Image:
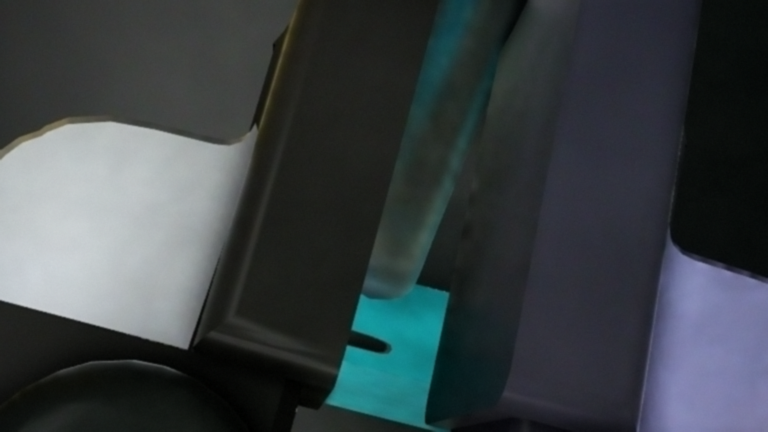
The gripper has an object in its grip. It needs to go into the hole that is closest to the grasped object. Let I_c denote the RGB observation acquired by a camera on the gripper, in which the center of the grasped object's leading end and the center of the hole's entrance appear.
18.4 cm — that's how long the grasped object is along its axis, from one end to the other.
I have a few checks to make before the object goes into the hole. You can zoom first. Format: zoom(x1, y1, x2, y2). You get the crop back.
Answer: zoom(220, 120, 510, 410)
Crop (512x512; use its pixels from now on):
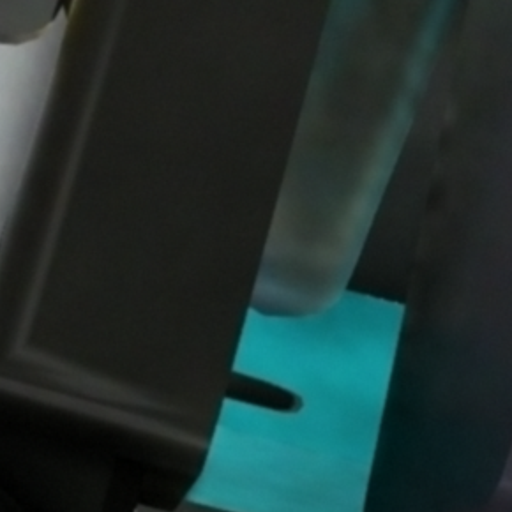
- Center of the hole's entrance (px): x=222, y=382
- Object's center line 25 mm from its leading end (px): x=279, y=215
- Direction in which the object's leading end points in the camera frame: [-0.12, 0.38, 0.92]
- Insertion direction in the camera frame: [-0.12, 0.45, 0.88]
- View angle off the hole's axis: 19 degrees
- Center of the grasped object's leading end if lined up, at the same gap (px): x=236, y=322
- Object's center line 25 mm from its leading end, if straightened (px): x=277, y=191
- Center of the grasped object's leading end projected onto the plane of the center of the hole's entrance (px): x=234, y=365
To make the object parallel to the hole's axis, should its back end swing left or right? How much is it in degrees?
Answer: 1 degree left
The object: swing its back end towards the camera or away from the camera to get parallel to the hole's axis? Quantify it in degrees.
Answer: 5 degrees away
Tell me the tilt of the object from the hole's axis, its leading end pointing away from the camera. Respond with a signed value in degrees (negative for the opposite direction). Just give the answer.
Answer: 5
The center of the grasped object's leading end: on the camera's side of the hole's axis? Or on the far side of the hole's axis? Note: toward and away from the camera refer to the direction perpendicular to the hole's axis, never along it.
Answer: Far side
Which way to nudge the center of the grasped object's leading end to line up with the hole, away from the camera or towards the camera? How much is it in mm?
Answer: 2.2 mm towards
